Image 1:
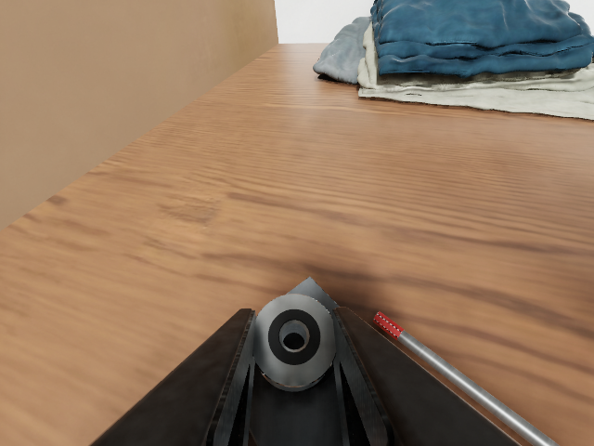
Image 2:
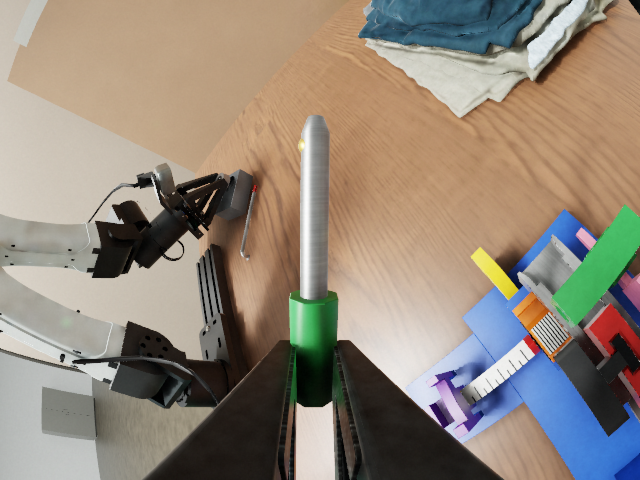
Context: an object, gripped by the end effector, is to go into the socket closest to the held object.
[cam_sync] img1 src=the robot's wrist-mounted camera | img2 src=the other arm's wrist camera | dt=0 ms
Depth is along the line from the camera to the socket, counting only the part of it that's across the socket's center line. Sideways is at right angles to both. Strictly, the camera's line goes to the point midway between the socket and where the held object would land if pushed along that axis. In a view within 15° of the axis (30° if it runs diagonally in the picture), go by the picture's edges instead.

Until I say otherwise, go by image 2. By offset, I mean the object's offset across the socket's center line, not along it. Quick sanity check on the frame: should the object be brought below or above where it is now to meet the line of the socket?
Above
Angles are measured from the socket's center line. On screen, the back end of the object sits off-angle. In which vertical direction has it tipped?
Down
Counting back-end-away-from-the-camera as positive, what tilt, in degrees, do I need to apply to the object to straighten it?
5 degrees
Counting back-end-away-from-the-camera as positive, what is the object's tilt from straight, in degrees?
-5 degrees
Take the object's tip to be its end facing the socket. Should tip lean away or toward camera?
toward
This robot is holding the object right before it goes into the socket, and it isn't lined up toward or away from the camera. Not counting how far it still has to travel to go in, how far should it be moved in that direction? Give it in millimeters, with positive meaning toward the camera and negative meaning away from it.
+2.8 mm
